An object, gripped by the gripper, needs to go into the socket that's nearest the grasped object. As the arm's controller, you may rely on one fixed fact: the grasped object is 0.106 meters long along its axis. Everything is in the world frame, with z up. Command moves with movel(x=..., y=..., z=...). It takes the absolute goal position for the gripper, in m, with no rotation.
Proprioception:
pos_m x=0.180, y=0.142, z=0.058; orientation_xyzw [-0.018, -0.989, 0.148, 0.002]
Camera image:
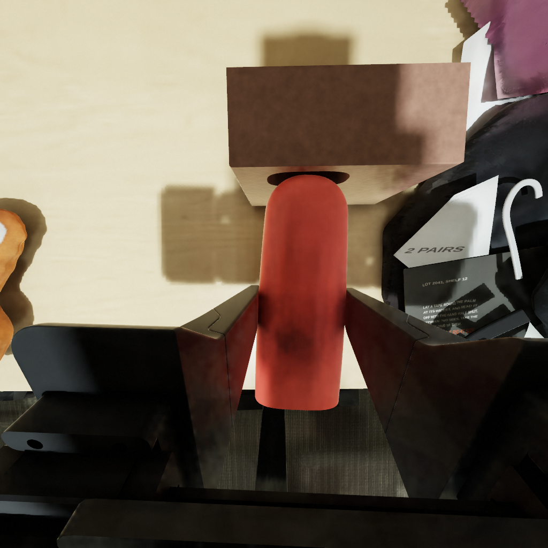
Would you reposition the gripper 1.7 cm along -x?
movel(x=0.163, y=0.142, z=0.058)

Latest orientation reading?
[-0.018, -0.989, 0.148, 0.002]
